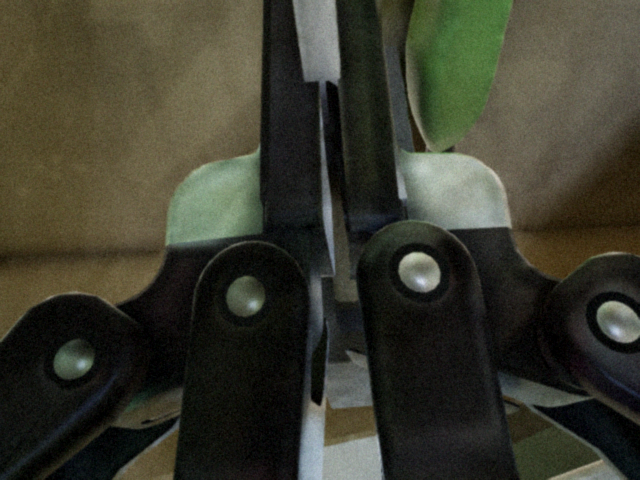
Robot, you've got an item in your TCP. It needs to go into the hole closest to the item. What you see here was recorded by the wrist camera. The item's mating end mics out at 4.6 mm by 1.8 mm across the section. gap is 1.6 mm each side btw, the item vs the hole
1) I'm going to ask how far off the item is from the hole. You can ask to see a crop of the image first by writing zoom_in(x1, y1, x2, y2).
zoom_in(290, 220, 440, 370)
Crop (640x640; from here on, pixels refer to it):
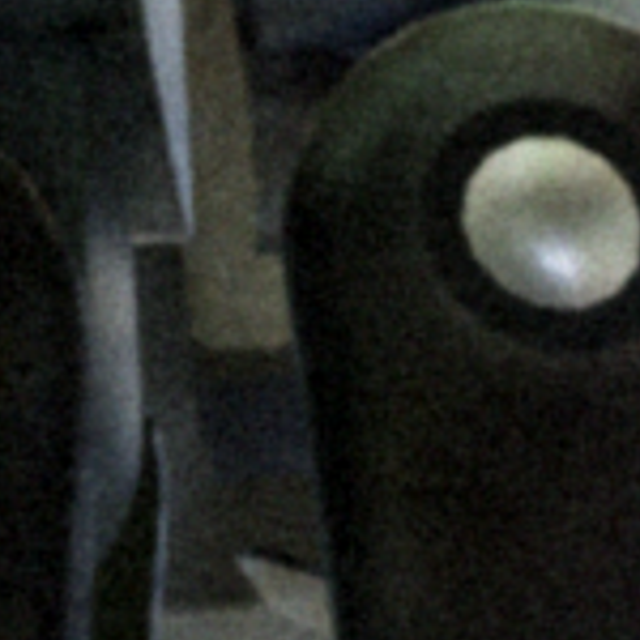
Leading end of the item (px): [244, 337]
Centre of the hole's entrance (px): [273, 425]
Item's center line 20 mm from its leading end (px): [218, 89]
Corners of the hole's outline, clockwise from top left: [188, 383], [351, 369], [361, 469], [194, 483]
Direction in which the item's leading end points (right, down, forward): [0.09, 0.59, 0.80]
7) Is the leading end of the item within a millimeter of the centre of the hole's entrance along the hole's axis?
No
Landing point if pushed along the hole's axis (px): [249, 360]
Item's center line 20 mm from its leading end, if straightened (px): [207, 146]
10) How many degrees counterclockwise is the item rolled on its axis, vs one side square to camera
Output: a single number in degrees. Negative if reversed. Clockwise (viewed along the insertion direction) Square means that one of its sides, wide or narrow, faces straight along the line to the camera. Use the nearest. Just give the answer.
-6
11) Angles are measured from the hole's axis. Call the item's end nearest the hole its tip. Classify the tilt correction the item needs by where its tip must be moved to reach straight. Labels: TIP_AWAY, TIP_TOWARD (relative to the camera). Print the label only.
TIP_AWAY
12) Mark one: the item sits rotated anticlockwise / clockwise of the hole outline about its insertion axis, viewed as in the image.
clockwise
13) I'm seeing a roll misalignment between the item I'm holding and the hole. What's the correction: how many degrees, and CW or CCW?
5° CCW
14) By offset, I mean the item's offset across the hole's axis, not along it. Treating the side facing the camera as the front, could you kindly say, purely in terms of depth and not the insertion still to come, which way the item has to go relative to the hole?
Toward the front
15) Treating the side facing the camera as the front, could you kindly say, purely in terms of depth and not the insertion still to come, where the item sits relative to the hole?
Behind it
